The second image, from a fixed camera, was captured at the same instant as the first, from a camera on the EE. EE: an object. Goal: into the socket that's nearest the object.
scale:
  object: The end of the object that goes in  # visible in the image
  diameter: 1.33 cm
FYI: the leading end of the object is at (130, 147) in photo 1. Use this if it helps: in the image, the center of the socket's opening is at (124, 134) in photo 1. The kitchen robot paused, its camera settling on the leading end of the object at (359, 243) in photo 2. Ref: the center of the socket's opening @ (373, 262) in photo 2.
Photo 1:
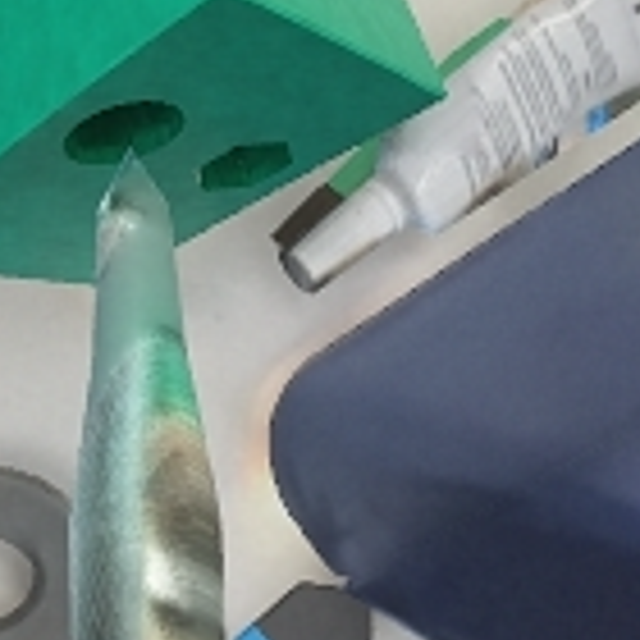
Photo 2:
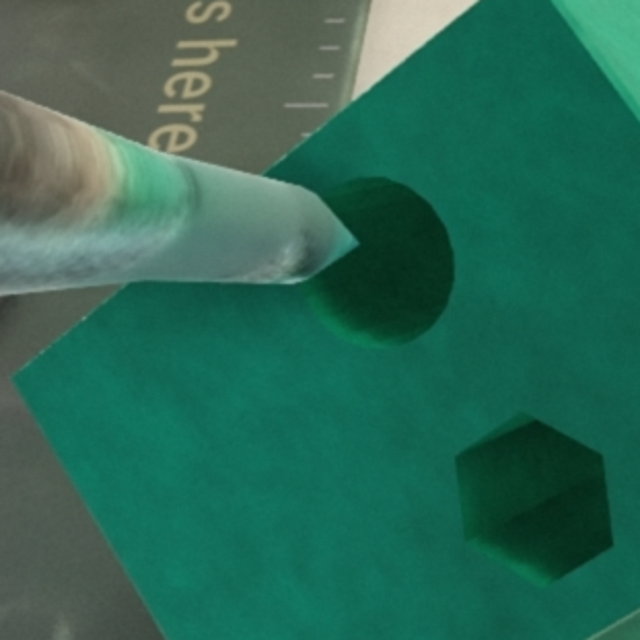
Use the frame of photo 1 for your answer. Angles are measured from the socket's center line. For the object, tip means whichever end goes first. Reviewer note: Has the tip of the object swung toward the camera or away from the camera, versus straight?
The tip has swung 10° away from the camera.

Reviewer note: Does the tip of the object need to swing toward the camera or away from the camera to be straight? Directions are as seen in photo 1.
The tip needs to swing 10° toward the camera.

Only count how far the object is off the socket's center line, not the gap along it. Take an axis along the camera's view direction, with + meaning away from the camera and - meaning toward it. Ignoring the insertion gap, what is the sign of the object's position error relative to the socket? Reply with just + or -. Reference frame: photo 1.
-

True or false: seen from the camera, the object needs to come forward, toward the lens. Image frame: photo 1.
False

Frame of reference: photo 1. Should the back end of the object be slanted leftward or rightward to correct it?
It should be slanted rightward.

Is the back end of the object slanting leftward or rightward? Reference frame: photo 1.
It slants leftward.
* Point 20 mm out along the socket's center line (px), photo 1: (170, 286)
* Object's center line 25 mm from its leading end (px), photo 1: (139, 340)
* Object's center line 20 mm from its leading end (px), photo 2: (203, 223)
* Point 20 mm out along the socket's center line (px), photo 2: (259, 291)
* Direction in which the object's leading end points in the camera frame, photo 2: [0.75, 0.12, 0.65]
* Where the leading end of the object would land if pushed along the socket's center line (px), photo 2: (375, 240)
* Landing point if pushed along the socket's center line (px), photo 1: (123, 126)

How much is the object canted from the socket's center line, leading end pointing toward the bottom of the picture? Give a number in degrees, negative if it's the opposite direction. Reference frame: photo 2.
13

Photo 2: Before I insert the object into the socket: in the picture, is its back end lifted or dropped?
Lifted
